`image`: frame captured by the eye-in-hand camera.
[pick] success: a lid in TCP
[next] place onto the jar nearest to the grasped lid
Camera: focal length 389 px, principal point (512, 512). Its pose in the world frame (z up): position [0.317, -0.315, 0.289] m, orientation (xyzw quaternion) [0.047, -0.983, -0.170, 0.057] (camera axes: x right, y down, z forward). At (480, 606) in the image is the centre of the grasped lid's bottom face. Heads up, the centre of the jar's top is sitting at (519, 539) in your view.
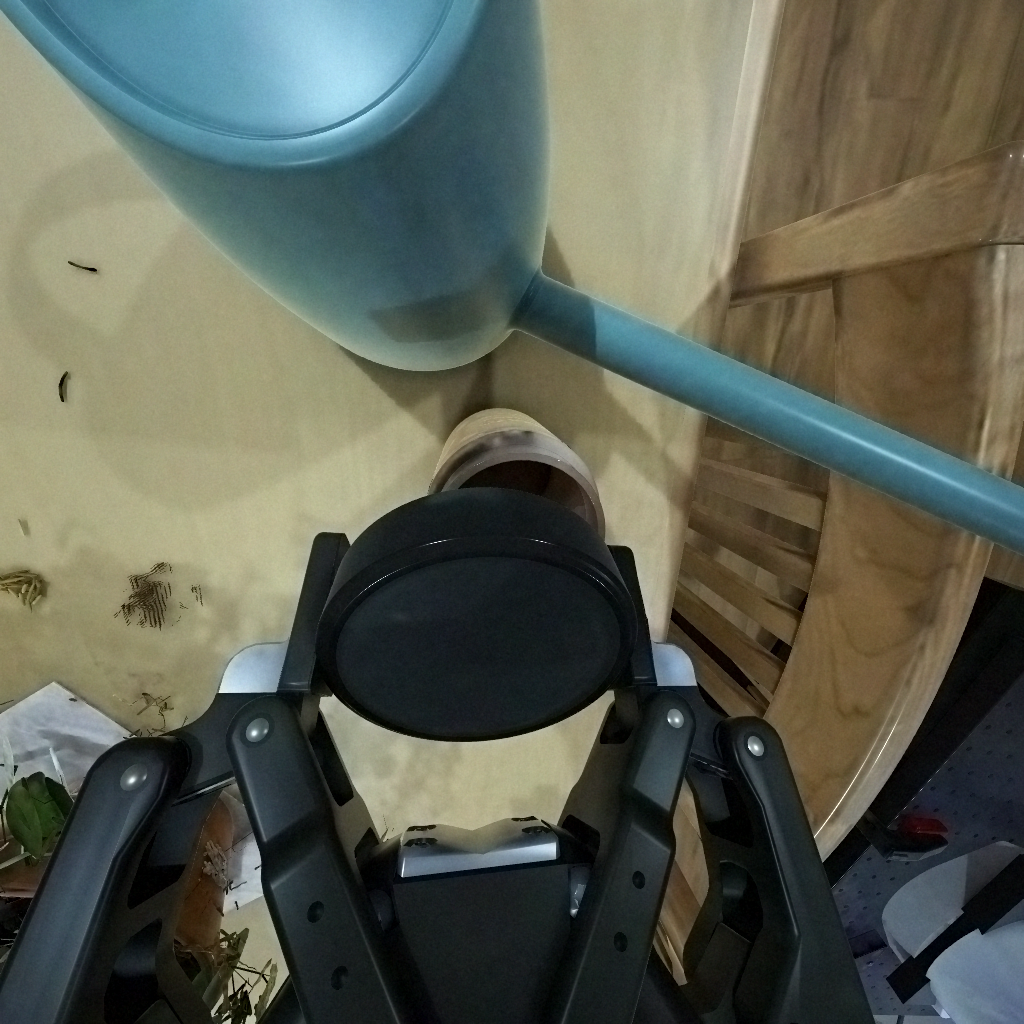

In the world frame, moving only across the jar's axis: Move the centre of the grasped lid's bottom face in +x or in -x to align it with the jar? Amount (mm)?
15.4 mm -x
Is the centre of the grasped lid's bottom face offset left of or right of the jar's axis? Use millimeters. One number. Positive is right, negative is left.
-15.4
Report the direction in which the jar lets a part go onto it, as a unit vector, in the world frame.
[0.00, 0.00, -1.00]
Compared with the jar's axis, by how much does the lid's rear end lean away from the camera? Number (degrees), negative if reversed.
14
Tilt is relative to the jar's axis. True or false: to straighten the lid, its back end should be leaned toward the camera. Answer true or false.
true
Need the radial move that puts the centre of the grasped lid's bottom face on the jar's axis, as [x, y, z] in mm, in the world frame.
[-15.4, -1.8, 0.0]
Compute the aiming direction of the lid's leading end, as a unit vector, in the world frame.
[0.04, -0.23, -0.97]
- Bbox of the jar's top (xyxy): [430, 451, 606, 614]
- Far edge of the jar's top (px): (530, 613)
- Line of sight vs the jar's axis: 25 degrees
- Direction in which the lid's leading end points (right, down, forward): [-0.10, -0.55, 0.83]
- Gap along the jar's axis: 42.8 mm
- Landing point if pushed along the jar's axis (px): (478, 541)
